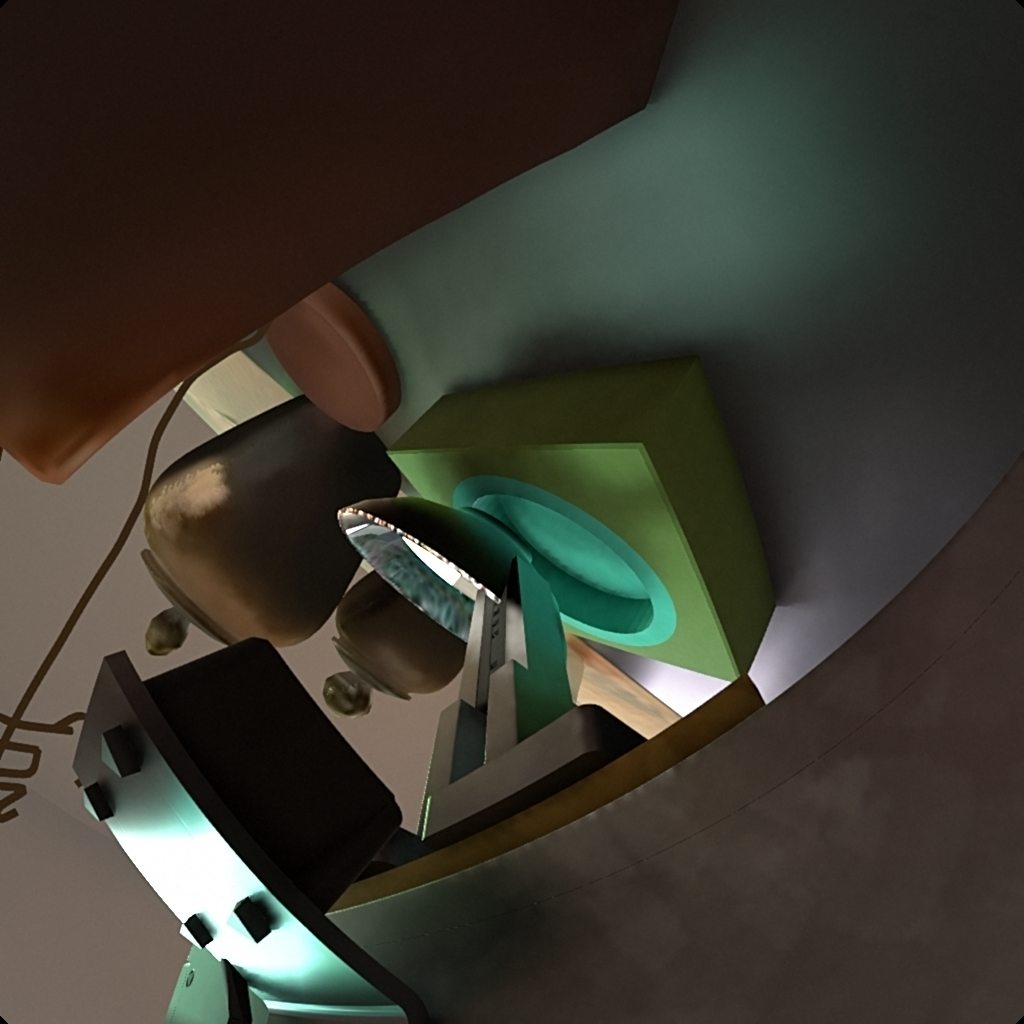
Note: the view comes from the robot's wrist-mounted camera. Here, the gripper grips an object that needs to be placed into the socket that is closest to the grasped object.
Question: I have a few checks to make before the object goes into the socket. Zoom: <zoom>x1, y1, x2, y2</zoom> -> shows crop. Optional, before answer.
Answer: <zoom>300, 250, 750, 700</zoom>
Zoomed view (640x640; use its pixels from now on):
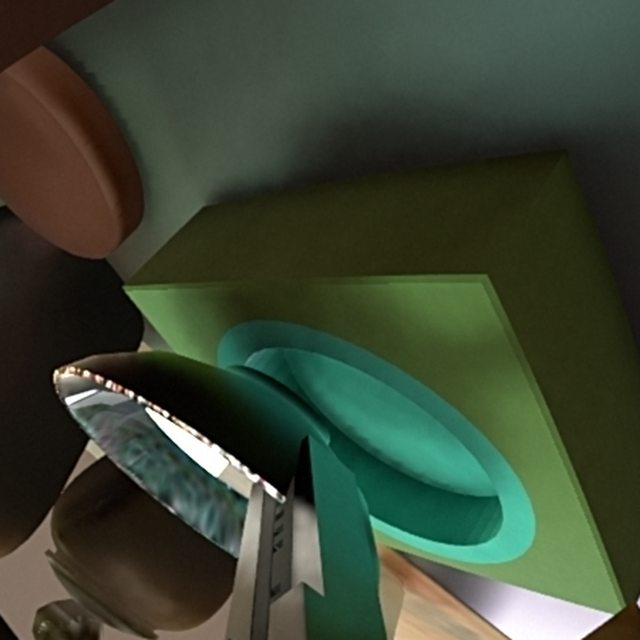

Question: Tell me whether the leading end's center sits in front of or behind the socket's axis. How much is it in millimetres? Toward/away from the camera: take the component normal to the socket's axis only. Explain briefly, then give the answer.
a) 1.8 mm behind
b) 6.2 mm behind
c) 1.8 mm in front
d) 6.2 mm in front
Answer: Leading end at [275, 407], socket at [366, 456]
Gap along the axis ≈ 5.9 mm
Pushed straight in, it lands at [290, 388]
Its miss has a component of 10.2 px toward the viewer
Scale that way ≈ 1.64 px/mm
Offset = 10.2 / 1.64 = 6.2 mm
So: d

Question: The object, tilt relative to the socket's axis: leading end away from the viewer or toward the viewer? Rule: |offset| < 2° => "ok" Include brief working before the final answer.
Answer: If it were straight, the object would be seen about 69° from end-on
It's seen about 70° from end-on
Its back end leans 70 - 69 = 1° away from the viewer, so its leading end points toward the viewer
So: ok

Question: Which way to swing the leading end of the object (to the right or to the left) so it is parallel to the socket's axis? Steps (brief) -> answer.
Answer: Leading end at [275, 407]
20 mm back along its center line: [225, 476]
If it were straight, that would be at [223, 474]
The difference has a component of 2.7 px to the right
At about 4.57 px/mm, that's 2.7 / 4.57 = 0.6 mm
Its back end leans asin(0.6 / 20) = 2° that way, so its leading end points to the left
So: Right
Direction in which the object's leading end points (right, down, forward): [0.54, -0.74, 0.40]
